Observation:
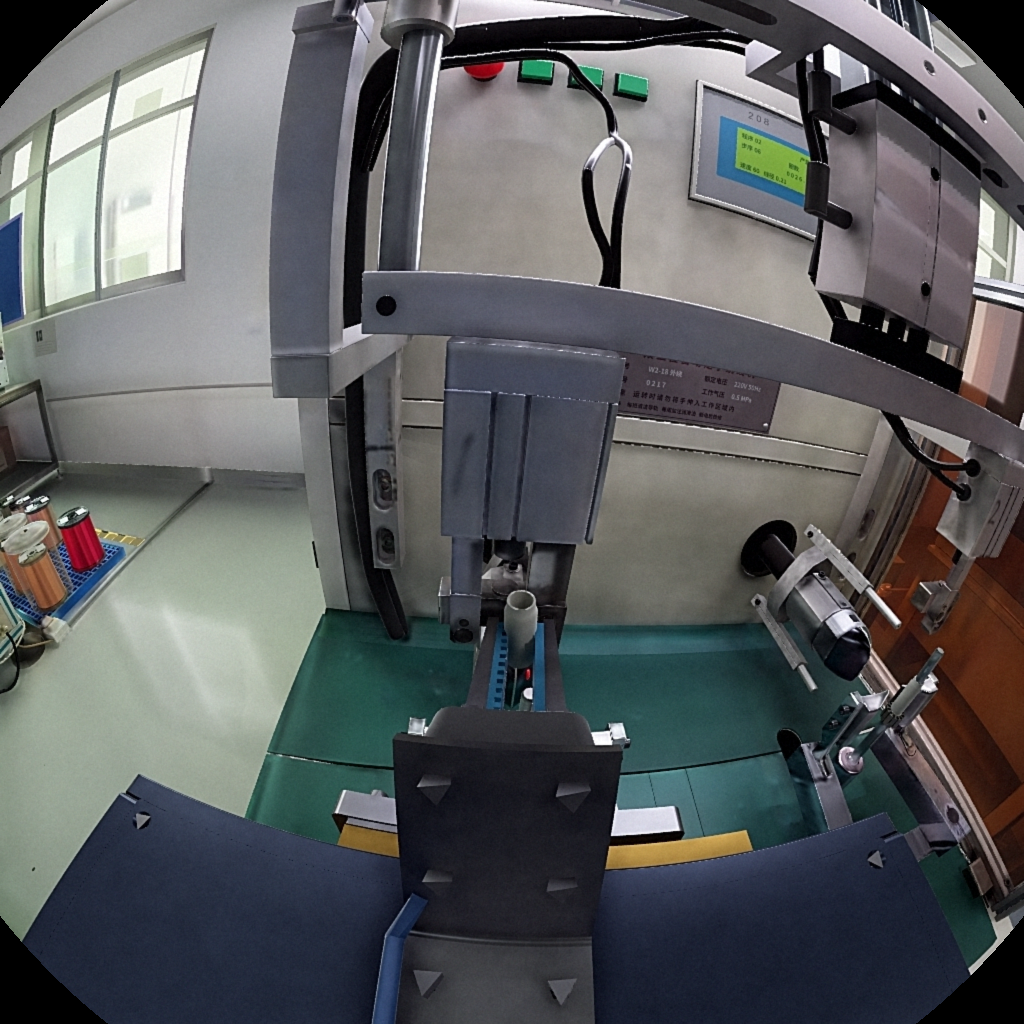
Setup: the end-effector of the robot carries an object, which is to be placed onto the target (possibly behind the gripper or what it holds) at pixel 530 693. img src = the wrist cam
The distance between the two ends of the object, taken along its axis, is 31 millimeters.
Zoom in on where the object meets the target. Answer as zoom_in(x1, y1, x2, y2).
zoom_in(440, 590, 580, 730)
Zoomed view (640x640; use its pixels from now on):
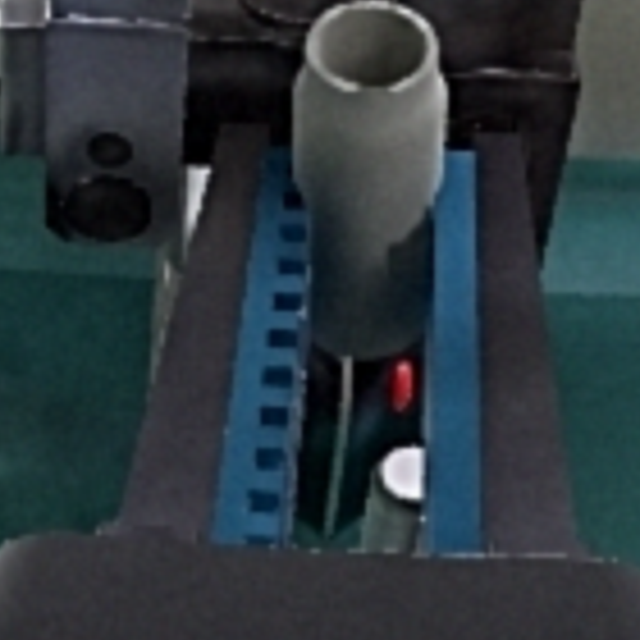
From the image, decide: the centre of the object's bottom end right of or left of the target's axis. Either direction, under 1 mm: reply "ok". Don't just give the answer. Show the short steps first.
Bottom at (362, 308), target at (415, 472)
Gap along the axis ≈ 20.5 mm
Pushed straight on, it lands at (340, 464)
Its miss has a component of 75.8 px left
Scale that way ≈ 11.5 px/mm
Offset = 75.8 / 11.5 = 6.6 mm
So: Left
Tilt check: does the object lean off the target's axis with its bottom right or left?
Right
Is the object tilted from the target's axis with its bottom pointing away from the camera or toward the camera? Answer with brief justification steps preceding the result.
Bottom at (362, 308)
30 mm back along its center line: (371, 51)
If it were straight, that would be at (403, 23)
The difference has a component of 29.3 px toward the camera
At about 8.91 px/mm, that's 29.3 / 8.91 = 3.3 mm
Its rear end leans asin(3.3 / 30) = 6° that way, so its bottom points away from the camera
So: Away
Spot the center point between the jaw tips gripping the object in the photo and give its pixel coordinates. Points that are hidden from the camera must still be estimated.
(366, 224)
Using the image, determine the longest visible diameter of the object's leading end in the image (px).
136 px
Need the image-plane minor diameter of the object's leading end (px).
107 px
